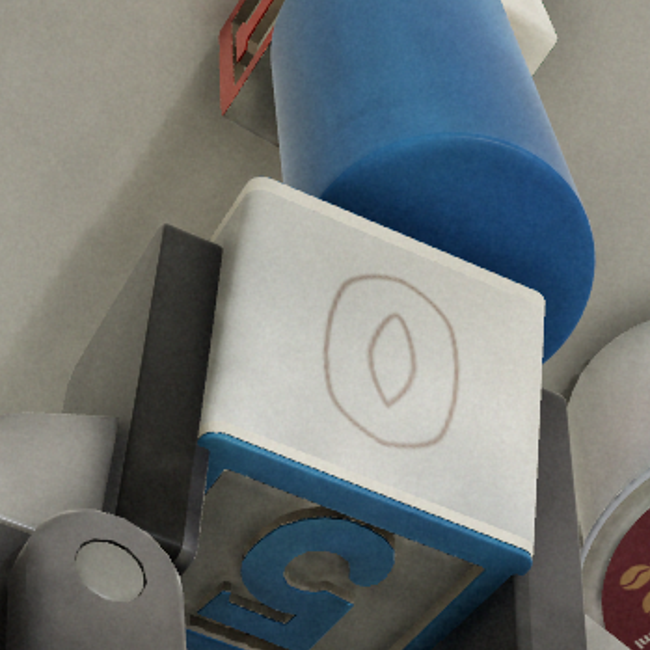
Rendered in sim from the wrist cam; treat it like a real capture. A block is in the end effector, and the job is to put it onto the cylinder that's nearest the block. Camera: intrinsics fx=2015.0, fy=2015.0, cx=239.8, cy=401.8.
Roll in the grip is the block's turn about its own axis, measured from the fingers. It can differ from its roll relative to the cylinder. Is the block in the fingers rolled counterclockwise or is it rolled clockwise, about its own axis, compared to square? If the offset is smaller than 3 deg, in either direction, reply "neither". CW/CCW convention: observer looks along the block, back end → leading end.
neither
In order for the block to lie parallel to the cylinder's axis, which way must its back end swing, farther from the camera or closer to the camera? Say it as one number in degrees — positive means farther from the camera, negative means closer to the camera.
-17
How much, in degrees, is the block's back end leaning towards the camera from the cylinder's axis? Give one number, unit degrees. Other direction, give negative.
-17
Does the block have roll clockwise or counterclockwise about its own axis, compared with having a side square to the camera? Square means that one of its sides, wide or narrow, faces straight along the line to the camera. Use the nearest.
clockwise
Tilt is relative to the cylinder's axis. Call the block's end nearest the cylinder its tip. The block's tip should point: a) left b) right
a
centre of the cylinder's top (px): [445, 274]
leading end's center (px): [330, 332]
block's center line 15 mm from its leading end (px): [312, 458]
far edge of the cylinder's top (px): [466, 403]
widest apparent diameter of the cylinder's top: 306 px
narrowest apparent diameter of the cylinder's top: 266 px
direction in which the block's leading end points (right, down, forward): [0.13, -0.75, 0.64]
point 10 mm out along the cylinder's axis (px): [457, 324]
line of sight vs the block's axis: 48 deg
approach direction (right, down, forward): [-0.02, -0.51, 0.86]
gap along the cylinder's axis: 8.7 mm
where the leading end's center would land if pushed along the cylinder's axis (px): [324, 289]
